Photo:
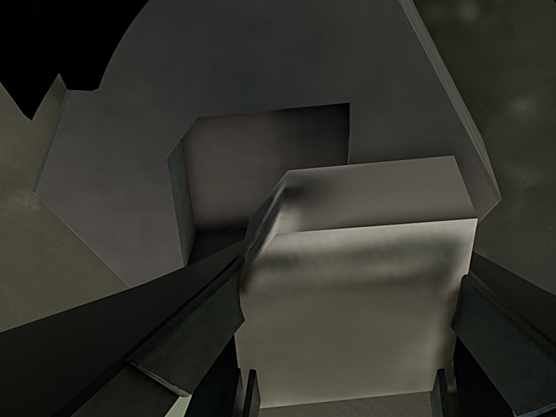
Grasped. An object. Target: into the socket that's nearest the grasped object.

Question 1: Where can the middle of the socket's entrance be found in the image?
(258, 196)
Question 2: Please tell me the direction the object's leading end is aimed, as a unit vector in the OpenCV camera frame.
[0.09, -0.47, 0.88]
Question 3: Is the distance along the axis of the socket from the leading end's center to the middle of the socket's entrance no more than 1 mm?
No
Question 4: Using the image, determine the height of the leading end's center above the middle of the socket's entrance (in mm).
20.9 mm
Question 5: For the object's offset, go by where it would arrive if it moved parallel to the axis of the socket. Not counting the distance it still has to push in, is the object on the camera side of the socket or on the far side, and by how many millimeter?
On the camera side, 4.0 mm.
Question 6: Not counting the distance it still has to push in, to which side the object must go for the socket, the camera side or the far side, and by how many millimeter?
To the far side, 4.0 mm.
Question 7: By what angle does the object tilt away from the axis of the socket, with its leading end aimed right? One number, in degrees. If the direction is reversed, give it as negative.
1
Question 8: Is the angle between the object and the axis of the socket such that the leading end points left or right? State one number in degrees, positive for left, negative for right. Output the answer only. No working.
-1
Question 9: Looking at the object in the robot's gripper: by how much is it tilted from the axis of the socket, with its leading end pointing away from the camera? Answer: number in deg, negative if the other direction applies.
9
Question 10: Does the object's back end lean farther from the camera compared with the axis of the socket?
No
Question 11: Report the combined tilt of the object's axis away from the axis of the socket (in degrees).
9 degrees
